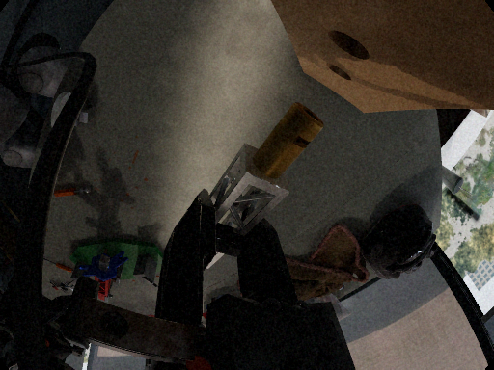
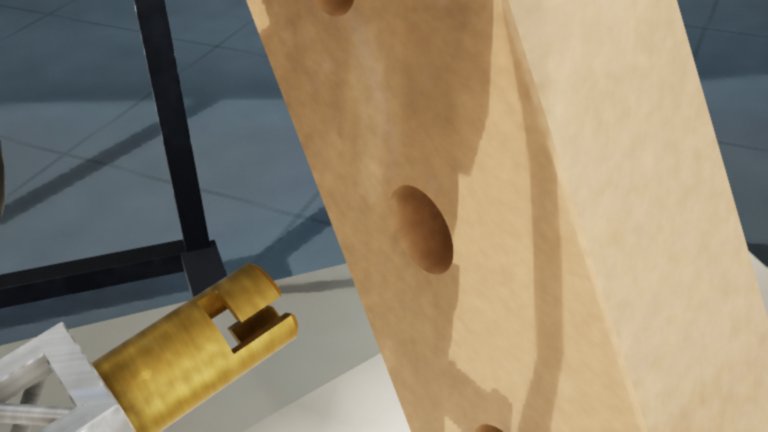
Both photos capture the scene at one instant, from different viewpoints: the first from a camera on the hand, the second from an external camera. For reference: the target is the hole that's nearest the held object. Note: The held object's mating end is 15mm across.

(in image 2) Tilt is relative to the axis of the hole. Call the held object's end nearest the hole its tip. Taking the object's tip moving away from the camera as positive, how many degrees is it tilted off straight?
-8°

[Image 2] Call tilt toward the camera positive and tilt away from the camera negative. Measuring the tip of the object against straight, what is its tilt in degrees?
+8°

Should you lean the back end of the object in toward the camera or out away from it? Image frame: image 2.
toward

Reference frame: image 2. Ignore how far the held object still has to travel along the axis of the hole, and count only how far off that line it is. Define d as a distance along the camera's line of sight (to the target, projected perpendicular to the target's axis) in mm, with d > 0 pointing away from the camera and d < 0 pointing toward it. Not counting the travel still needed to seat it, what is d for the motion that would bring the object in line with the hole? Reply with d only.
2.1

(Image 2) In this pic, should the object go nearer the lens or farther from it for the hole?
Farther

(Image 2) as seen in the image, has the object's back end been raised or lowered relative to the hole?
it's been lowered.

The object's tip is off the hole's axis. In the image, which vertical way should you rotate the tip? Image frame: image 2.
Down

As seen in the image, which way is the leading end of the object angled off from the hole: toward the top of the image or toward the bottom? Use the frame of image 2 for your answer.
top

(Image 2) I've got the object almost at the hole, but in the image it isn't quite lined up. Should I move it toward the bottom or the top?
bottom
